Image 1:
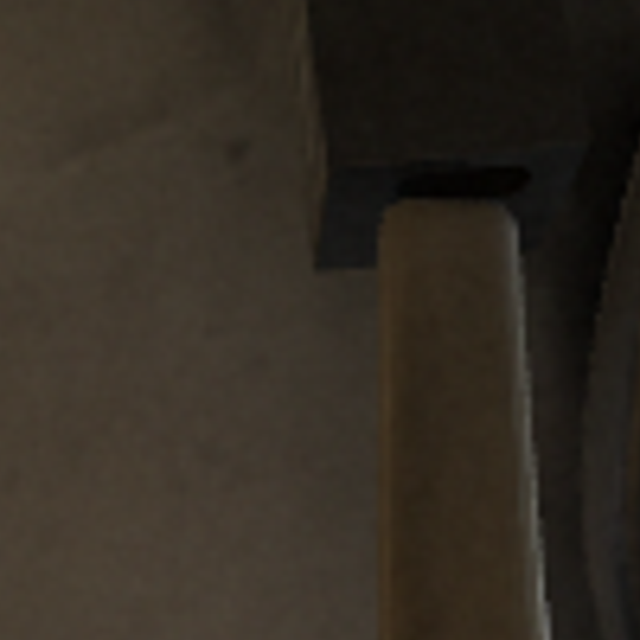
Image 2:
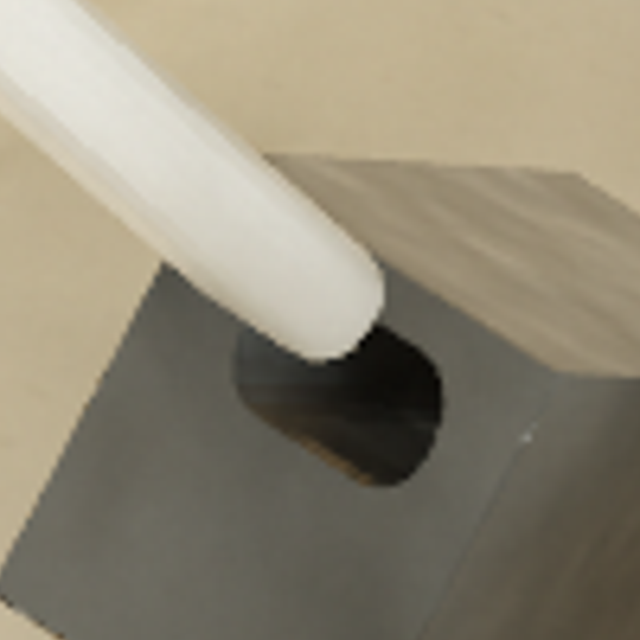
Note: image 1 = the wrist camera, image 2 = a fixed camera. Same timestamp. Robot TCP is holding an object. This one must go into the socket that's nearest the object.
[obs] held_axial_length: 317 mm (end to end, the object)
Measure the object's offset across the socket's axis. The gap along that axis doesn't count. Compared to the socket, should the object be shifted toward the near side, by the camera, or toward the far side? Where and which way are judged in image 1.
Toward the far side, 5.8 mm.
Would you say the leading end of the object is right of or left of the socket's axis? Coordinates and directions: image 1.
Left
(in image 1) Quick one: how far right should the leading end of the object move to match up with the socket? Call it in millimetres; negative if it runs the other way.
2.0
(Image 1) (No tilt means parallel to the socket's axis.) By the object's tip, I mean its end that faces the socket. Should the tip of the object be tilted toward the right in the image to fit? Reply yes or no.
no
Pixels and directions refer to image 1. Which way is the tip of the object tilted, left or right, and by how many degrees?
Right, 7 degrees
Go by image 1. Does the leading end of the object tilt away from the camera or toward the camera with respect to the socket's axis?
Away
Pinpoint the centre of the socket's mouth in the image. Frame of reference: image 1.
[461, 186]
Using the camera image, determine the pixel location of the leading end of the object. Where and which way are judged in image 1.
[447, 210]
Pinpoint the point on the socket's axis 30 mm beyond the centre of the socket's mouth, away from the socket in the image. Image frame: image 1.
[510, 437]
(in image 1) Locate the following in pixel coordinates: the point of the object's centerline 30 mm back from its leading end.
[455, 446]
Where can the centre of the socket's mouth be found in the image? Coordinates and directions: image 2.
[338, 383]
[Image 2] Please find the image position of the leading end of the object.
[306, 290]
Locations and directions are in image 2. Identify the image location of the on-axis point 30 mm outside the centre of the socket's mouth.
[135, 377]
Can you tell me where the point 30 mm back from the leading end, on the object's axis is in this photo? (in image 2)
[112, 127]
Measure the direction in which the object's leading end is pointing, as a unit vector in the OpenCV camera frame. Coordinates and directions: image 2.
[0.40, 0.34, 0.85]
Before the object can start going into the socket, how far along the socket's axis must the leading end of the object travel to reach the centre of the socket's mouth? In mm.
4.8 mm
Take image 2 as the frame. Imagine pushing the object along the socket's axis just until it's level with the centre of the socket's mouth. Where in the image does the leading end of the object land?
[338, 291]
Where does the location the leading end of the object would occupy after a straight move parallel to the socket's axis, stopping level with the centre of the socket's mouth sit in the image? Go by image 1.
[439, 171]
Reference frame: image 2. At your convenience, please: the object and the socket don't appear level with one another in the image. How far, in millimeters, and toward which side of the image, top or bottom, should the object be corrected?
Toward the bottom, 6.1 mm
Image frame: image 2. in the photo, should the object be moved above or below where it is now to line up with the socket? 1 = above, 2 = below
2
